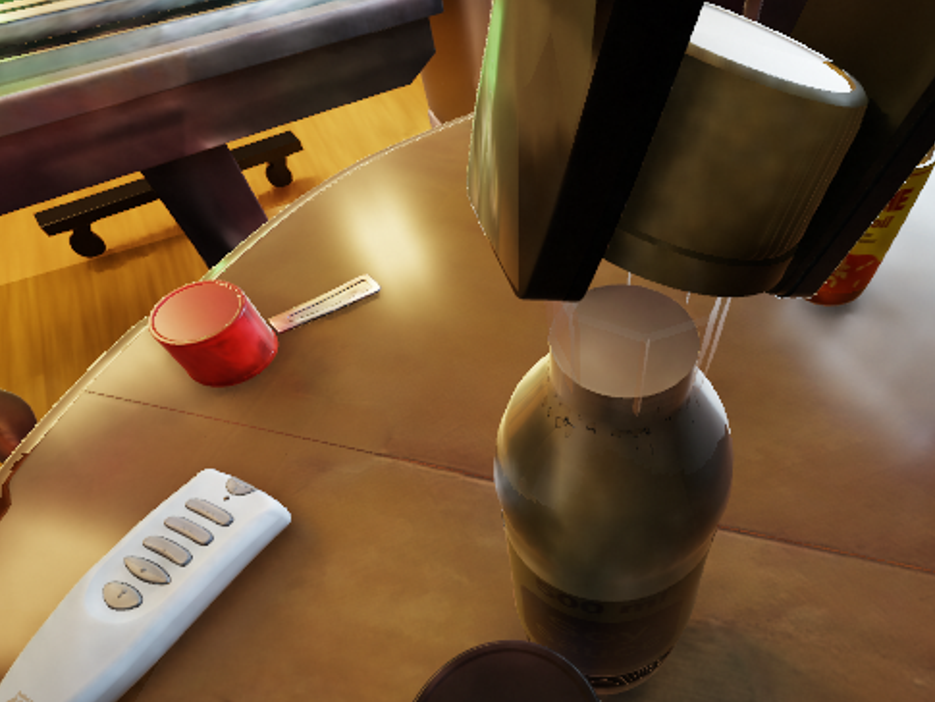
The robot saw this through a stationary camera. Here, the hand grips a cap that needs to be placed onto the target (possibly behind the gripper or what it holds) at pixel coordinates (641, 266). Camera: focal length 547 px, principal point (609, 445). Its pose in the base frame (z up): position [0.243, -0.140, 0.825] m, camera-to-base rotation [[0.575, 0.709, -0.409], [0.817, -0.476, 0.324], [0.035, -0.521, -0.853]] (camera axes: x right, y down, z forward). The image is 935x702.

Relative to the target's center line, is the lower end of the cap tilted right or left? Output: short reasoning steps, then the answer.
Lower end at (664, 219)
20 mm back along its center line: (732, 35)
If it were straight, that would be at (689, 39)
The difference has a component of 44.0 px right
At about 10.01 px/mm, that's 44.0 / 10.01 = 4.4 mm
Its top leans asin(4.4 / 20) = 13° that way, so its lower end points left
Answer: left
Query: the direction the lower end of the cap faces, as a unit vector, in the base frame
[0.01, -0.31, -0.95]
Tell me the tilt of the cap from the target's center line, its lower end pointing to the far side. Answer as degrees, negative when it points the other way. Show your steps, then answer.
If it were straight, the cap would be seen about 54° from end-on
It's seen about 68° from end-on
Its top leans 68 - 54 = 14° to the far side, so its lower end points to the near side
Answer: -14
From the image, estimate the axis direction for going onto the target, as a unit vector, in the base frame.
[0.00, 0.00, -1.00]
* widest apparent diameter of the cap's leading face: 261 px
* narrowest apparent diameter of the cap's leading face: 108 px
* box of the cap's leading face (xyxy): [538, 156, 782, 297]
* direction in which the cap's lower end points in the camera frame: [-0.28, 0.65, 0.70]
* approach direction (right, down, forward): [-0.04, 0.52, 0.85]
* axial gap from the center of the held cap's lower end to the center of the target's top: 8.3 mm
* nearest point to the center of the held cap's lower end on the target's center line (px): (647, 215)
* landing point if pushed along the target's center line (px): (657, 270)
